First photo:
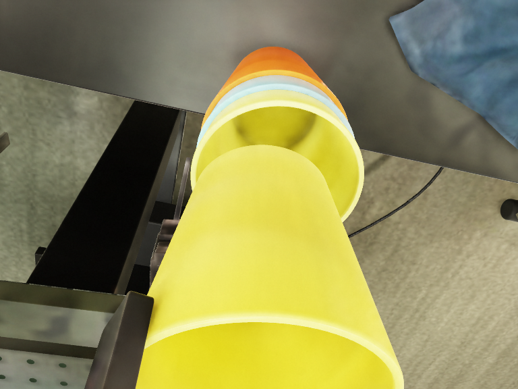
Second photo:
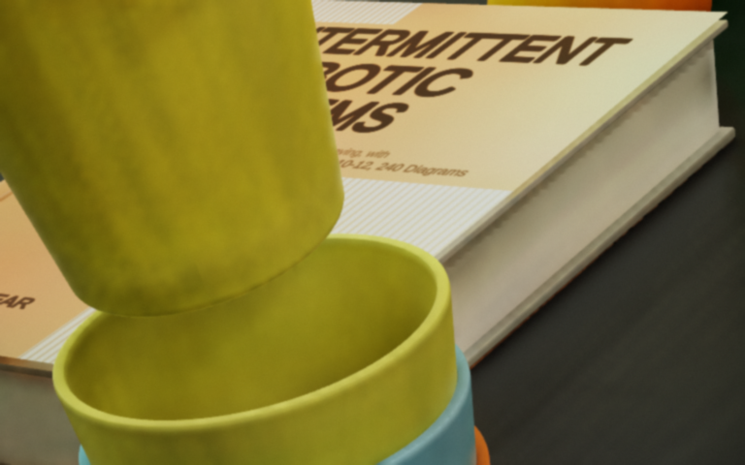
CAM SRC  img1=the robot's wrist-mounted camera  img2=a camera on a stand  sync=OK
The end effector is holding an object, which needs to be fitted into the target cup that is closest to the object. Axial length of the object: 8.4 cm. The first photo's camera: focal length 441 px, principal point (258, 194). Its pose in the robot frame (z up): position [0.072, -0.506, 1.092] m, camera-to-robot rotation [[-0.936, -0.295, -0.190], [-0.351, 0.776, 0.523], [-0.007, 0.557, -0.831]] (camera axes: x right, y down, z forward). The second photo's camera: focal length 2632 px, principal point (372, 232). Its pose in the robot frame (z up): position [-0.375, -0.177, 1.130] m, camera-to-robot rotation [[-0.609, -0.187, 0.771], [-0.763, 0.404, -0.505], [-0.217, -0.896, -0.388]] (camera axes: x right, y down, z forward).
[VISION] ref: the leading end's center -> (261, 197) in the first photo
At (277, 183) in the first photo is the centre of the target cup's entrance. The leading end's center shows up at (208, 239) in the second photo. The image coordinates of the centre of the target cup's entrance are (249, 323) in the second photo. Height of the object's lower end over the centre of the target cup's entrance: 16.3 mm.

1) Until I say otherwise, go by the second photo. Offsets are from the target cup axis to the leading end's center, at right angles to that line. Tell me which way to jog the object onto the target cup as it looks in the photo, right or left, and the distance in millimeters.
Right, 3.5 millimeters
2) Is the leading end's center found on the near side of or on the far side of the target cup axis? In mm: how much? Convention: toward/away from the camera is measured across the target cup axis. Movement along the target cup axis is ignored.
far side, 6.8 mm
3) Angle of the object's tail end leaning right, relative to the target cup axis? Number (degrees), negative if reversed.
-5
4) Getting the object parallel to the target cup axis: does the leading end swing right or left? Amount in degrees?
left, 5 deg
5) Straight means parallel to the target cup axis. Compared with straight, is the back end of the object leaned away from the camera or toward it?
Toward the camera
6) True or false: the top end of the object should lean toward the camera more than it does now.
False
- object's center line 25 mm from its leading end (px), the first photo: (260, 241)
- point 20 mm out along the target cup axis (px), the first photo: (278, 208)
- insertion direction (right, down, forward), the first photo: [0.01, -0.56, 0.83]
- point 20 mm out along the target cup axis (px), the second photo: (225, 230)
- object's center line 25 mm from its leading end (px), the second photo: (167, 129)
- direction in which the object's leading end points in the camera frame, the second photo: [0.28, 0.83, 0.47]
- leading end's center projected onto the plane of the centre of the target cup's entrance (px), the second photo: (228, 314)
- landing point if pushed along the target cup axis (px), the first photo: (261, 177)
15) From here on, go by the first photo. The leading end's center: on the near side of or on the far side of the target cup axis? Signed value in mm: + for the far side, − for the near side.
-3.2
